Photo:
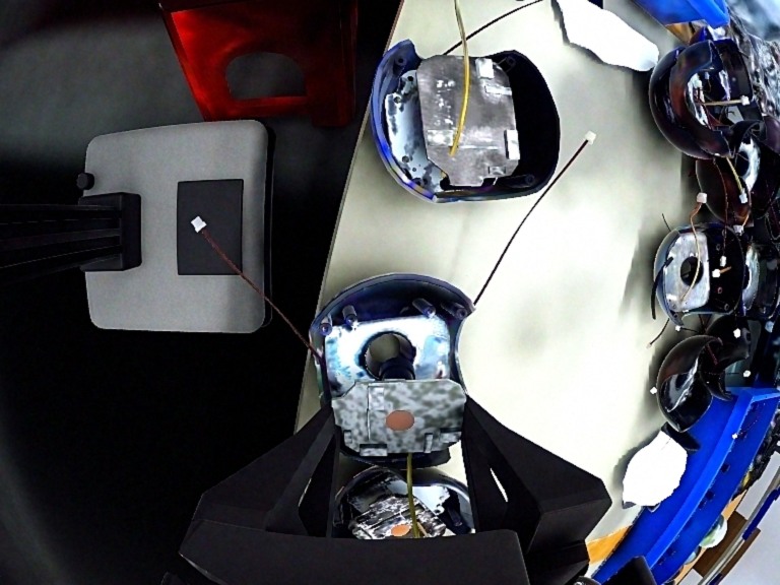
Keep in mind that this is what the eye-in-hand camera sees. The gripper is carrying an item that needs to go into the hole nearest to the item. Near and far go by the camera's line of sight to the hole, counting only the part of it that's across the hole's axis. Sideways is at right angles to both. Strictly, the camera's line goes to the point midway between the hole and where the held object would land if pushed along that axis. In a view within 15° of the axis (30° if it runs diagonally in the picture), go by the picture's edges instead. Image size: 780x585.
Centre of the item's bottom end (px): (397, 371)
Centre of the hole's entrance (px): (390, 357)
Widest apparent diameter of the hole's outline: 51 px
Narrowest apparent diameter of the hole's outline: 46 px
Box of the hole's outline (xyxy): [365, 333, 414, 380]
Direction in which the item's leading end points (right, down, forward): [-0.02, -0.39, 0.92]
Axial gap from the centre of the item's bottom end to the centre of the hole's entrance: 4.4 mm
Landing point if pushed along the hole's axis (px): (395, 367)
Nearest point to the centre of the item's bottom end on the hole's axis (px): (392, 361)

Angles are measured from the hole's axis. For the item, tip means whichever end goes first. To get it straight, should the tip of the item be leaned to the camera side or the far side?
Lean it 5.7° to the far side.

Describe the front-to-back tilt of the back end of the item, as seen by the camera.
Leaning away from the camera

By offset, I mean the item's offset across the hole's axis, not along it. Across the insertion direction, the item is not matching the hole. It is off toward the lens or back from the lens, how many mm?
Back from the lens, 5.5 mm.

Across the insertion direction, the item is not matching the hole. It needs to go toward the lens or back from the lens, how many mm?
Toward the lens, 5.5 mm.

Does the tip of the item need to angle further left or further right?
Further left

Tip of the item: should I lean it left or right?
Left.
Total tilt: 15.1°
